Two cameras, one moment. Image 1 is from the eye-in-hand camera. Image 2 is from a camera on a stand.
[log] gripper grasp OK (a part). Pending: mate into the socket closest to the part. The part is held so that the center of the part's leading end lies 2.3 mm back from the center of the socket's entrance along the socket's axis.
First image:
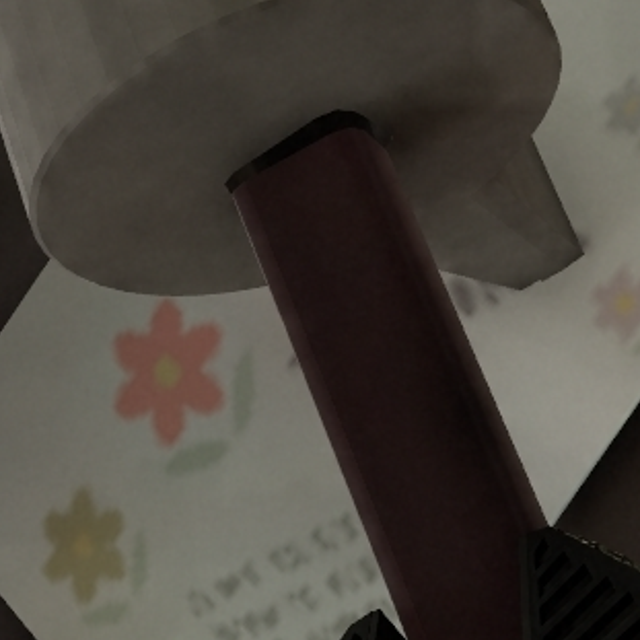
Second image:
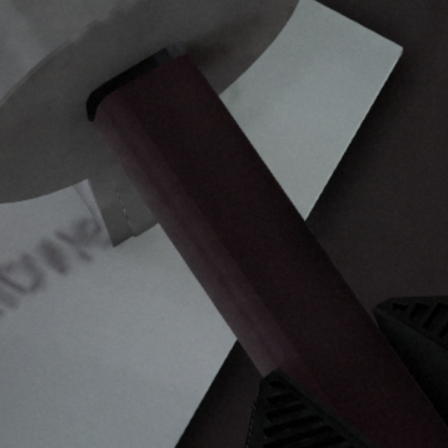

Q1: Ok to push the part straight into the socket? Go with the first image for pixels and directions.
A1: Not yet. Turn the part 9.2° counterclockwise, as seen from its back end. Then guide it straight in.
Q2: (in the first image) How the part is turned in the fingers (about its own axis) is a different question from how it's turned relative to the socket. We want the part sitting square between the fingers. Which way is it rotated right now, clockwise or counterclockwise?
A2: Right now it's rotated clockwise, by 5.6°.
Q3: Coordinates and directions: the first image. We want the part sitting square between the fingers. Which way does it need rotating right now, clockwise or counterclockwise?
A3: It needs rotating counterclockwise, by 5.6°.
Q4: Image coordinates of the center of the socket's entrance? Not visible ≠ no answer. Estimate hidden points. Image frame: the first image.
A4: (309, 161)
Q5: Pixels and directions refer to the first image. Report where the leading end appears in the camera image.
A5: (311, 175)
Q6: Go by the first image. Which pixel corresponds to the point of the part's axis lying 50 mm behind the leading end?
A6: (446, 502)
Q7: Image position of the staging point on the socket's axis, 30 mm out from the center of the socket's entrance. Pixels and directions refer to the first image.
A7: (384, 350)
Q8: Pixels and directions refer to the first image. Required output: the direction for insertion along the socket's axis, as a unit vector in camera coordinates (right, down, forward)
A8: [-0.37, -0.89, 0.28]
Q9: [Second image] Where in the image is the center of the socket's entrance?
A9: (136, 81)
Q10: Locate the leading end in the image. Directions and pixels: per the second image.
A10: (141, 90)
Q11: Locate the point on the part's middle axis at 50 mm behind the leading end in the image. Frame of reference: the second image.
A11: (290, 307)
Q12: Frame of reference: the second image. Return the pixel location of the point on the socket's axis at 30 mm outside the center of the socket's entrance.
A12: (224, 209)
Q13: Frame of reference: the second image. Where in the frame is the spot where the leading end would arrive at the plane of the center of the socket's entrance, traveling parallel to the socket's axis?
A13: (135, 81)
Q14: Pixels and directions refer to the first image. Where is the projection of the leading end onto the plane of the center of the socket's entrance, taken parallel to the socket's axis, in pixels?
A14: (306, 161)
